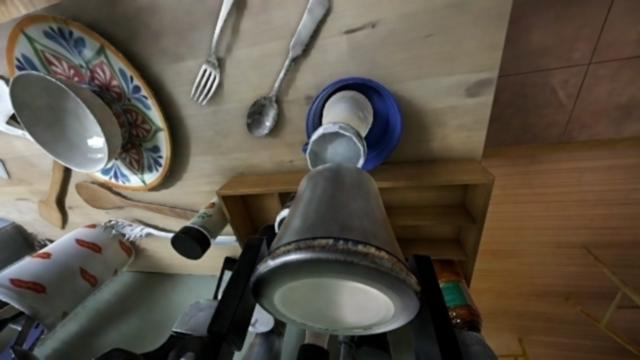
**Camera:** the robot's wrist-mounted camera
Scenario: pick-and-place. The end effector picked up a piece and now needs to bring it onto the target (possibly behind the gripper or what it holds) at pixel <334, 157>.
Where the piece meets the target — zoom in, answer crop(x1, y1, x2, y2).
crop(240, 60, 510, 330)
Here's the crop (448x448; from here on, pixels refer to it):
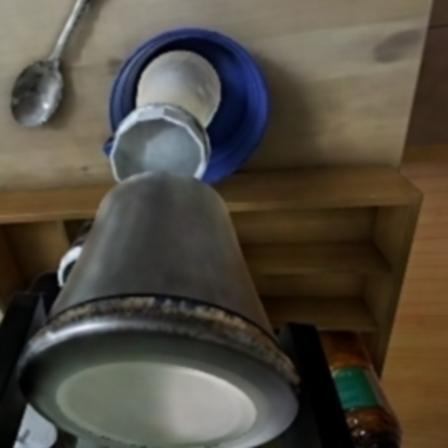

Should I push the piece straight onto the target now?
No. Tilt the piece's back end 6° left and 8° toward the camera, pivoting on its leading end. Shift the piece 8.5 mm left and 6.3 mm toward the camera. Then slide it straight on.
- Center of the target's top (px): x=156, y=162
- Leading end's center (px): x=162, y=225
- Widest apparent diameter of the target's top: 96 px
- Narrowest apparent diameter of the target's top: 87 px
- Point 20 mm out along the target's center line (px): x=150, y=181
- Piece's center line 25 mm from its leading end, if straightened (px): x=153, y=269
